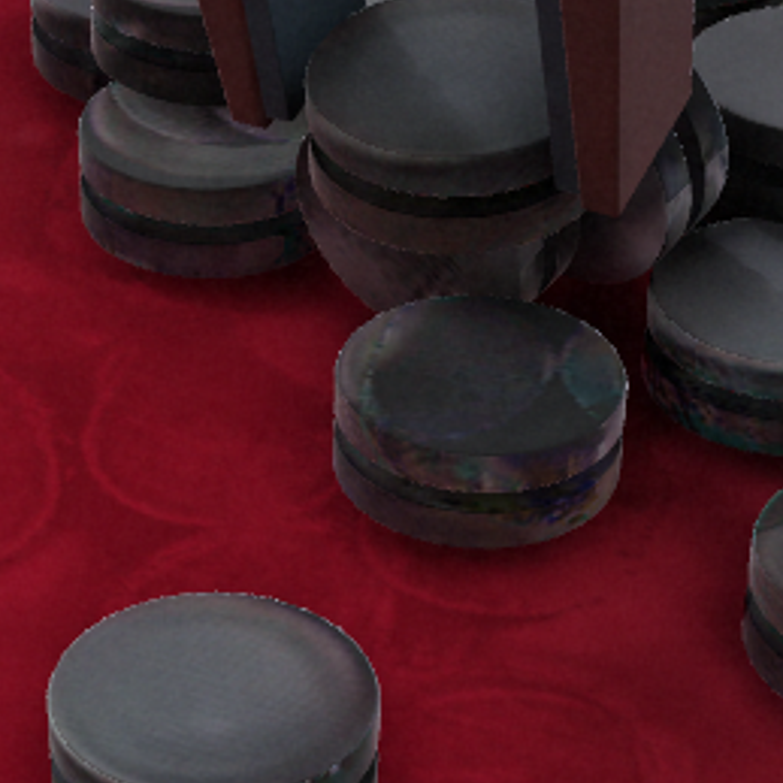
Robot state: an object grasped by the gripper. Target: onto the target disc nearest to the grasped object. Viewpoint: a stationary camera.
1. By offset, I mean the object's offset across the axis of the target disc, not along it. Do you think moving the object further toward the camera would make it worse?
No
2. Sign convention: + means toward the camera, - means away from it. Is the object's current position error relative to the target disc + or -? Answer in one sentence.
The error is -.
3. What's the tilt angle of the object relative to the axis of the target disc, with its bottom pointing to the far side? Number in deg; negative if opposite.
6
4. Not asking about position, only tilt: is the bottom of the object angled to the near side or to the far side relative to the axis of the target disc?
Far side
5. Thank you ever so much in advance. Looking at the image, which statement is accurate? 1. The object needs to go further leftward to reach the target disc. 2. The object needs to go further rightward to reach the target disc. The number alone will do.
2
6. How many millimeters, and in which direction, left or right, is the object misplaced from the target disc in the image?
3.6 mm, left
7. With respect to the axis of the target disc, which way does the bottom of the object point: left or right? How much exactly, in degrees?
3 degrees right
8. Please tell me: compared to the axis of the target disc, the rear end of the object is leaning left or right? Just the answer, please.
Left
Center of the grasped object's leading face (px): (459, 167)
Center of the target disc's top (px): (480, 371)
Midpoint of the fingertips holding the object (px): (458, 93)
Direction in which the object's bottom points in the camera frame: [0.05, 0.71, 0.71]
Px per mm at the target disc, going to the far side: 4.9
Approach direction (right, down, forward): [-0.02, 0.77, 0.64]
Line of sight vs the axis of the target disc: 57 degrees
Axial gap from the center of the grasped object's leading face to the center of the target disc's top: 20.4 mm
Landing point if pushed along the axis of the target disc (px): (451, 322)
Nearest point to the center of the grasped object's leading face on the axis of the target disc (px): (489, 214)
